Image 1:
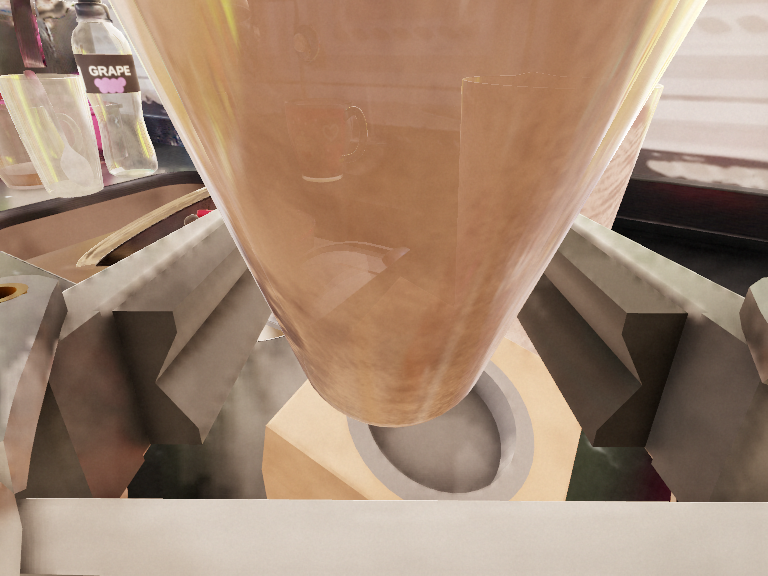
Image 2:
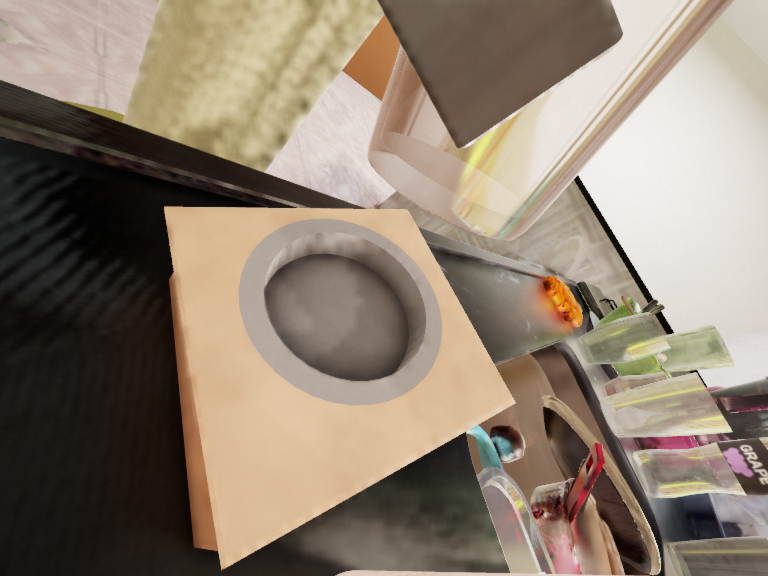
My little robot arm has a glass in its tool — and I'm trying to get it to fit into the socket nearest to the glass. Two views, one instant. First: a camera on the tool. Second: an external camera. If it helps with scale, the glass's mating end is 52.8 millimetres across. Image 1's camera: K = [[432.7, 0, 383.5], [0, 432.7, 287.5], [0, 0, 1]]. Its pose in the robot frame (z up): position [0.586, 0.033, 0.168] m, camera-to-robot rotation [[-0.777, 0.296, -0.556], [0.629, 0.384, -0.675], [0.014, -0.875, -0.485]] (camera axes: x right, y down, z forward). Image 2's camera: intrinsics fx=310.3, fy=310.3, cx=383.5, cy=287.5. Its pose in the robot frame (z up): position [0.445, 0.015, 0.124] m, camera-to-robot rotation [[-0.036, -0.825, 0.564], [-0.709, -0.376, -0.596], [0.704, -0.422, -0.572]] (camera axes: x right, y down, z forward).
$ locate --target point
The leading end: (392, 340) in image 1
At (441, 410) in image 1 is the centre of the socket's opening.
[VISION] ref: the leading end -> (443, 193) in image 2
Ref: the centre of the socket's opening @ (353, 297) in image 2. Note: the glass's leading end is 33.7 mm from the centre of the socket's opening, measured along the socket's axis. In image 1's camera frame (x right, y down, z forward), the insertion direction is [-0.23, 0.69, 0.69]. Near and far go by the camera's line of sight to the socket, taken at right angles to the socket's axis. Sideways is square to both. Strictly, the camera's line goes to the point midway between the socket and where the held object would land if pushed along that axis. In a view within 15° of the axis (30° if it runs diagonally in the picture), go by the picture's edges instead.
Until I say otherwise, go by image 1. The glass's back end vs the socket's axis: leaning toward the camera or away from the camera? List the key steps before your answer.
Leading end at (392, 340)
50 mm back along its center line: (395, 211)
If it were straight, that would be at (451, 192)
The difference has a component of 34.3 px toward the camera
At about 2.83 px/mm, that's 34.3 / 2.83 = 12.1 mm
Its back end leans asin(12.1 / 50) = 14° that way, so its leading end points away from the camera
So: toward
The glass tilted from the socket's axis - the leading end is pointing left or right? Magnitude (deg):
right, 8°
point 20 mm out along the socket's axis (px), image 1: (462, 379)
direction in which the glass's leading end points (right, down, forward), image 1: [0.00, 0.59, 0.81]
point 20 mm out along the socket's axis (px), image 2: (377, 260)
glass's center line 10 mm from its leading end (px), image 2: (461, 161)
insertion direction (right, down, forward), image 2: [-0.41, 0.53, 0.74]
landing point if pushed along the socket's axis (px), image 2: (394, 259)
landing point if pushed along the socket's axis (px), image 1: (367, 400)
